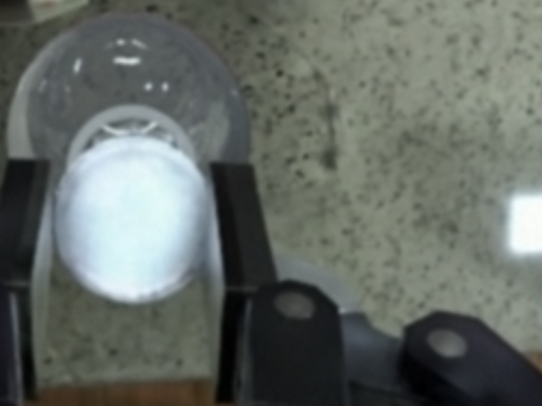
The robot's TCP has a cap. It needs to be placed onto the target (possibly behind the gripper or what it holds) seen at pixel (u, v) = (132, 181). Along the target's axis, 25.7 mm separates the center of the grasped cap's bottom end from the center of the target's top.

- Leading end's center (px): [132, 215]
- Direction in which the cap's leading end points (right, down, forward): [-0.04, -0.19, 0.98]
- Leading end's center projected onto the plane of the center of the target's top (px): [132, 182]
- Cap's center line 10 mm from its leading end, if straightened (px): [132, 231]

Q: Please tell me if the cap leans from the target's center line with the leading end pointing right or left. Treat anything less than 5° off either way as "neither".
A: neither

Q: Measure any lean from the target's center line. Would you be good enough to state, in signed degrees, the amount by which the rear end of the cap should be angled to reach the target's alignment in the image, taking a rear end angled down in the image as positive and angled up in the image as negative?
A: +7.6°

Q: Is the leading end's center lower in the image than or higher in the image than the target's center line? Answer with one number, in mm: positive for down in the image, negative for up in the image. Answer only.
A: 0
